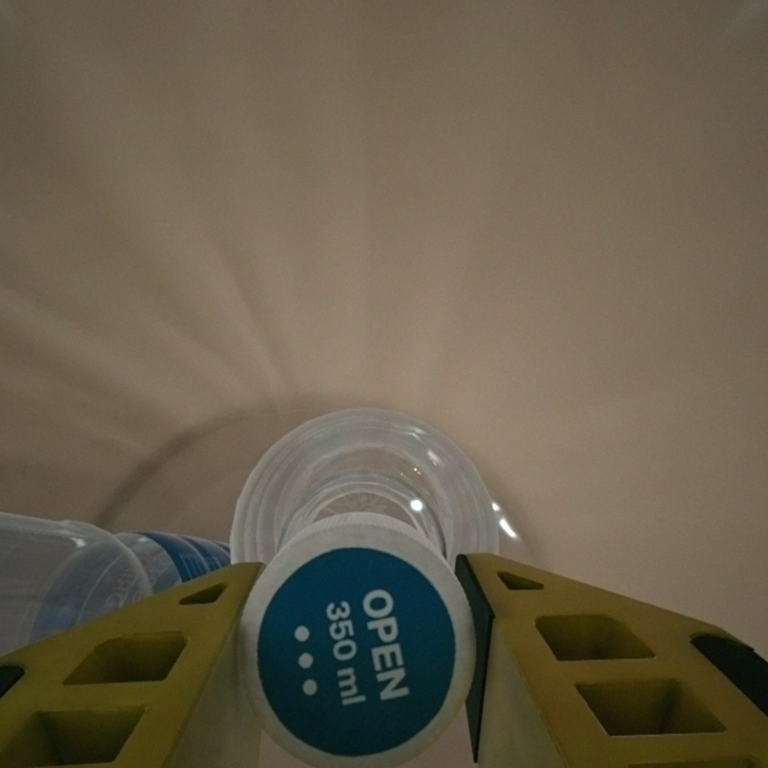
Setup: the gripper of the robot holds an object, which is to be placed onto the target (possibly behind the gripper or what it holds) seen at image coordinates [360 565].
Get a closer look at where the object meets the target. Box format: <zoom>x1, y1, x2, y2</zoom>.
<zoom>150, 308, 610, 768</zoom>
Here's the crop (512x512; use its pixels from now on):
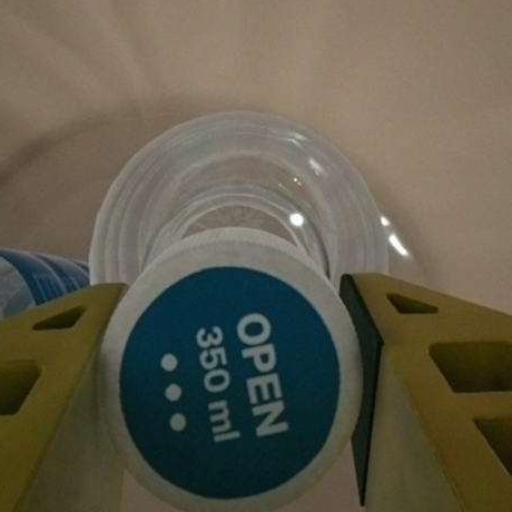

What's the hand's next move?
Swing the object's back end 3° toward the top of the picture, pivoting on its leading end. Shift the object 7.0 mm toward the top of the picture. Then slide it straight on.

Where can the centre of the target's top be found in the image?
(233, 286)

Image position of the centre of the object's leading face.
(232, 344)

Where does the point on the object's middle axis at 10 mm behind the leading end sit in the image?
(231, 367)

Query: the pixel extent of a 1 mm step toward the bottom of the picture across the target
7.5

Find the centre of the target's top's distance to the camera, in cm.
9.5 cm

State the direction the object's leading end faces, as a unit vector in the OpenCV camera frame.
[-0.03, 0.13, 0.99]

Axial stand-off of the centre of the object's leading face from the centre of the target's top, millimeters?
Can't tell exactly when looking along the axis: roughly 0 to 7 mm. A side view would help.

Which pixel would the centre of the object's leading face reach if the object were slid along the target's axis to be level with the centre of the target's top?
(233, 339)

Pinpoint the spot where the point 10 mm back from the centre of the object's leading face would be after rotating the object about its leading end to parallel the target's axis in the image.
(230, 361)
